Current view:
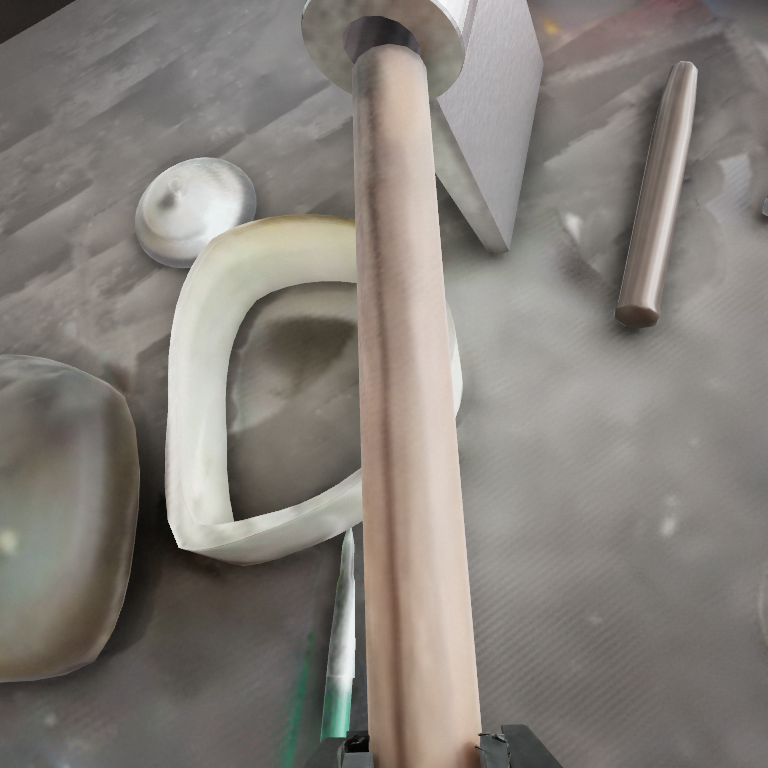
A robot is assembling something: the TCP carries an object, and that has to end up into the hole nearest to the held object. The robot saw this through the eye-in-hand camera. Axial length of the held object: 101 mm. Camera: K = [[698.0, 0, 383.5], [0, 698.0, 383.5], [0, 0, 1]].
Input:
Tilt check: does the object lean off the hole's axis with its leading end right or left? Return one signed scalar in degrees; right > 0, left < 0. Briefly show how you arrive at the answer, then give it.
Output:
Leading end at (388, 75)
50 mm back along its center line: (405, 385)
If it were straight, that would be at (305, 391)
The difference has a component of 91.0 px right
At about 8.13 px/mm, that's 91.0 / 8.13 = 11.2 mm
Its tail end leans asin(11.2 / 50) = 13° that way, so its leading end points left
Answer: -13
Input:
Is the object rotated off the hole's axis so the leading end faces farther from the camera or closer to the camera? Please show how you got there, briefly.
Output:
If it were straight, the object would be seen about 50° from end-on
It's seen about 42° from end-on
Its tail end leans 50 - 42 = 8° closer to the camera, so its leading end points farther from the camera
Answer: farther
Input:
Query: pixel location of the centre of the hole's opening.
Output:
(381, 48)
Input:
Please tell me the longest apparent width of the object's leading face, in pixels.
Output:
75 px
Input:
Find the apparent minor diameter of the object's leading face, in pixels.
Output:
60 px
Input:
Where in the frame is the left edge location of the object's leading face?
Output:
(351, 70)
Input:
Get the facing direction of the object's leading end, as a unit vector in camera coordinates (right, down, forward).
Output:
[-0.04, -0.91, 0.40]
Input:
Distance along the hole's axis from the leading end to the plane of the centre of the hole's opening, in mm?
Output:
4.4 mm
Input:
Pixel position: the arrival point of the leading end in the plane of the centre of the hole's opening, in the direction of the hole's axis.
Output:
(395, 51)
